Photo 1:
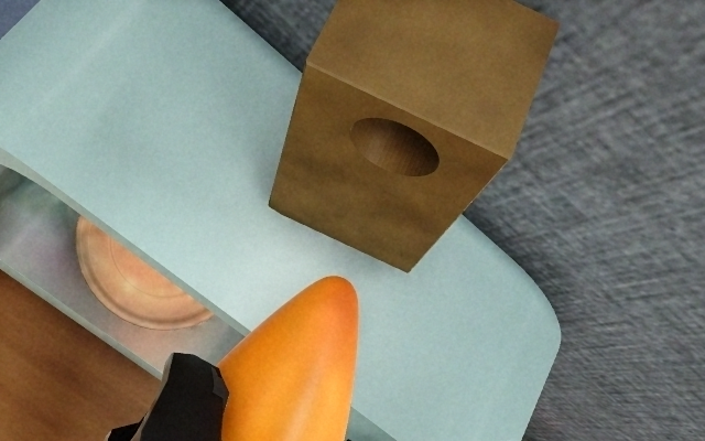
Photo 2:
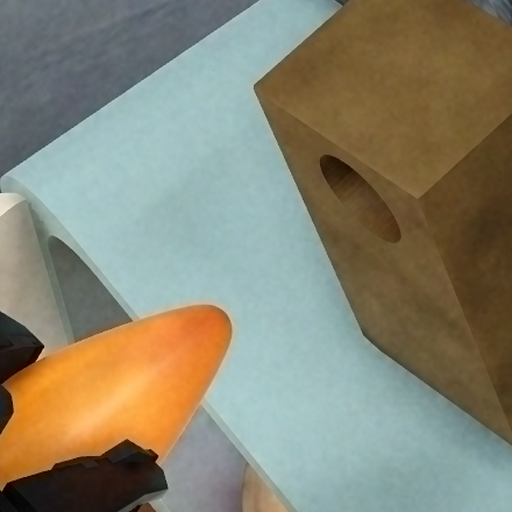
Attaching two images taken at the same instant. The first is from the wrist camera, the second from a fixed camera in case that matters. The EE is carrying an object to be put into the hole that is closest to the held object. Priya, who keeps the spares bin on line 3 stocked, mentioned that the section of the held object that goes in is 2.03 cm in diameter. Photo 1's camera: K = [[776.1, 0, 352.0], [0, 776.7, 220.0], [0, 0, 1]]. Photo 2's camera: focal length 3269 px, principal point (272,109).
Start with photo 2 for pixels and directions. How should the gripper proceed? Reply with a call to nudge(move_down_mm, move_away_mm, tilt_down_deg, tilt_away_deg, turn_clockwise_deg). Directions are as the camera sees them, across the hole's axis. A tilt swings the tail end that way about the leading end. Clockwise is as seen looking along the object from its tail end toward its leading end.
nudge(0.9, 3.3, 3, -3, 0)
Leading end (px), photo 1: (344,279)
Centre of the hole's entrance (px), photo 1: (393,148)
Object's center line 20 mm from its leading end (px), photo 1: (298,365)
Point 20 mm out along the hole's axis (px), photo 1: (361,222)
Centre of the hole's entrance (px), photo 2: (360,199)
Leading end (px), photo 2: (226,313)
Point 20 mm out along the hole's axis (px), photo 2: (283,268)
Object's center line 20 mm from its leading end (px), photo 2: (142,382)
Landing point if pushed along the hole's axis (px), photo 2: (360,192)
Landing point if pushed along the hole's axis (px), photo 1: (403,144)
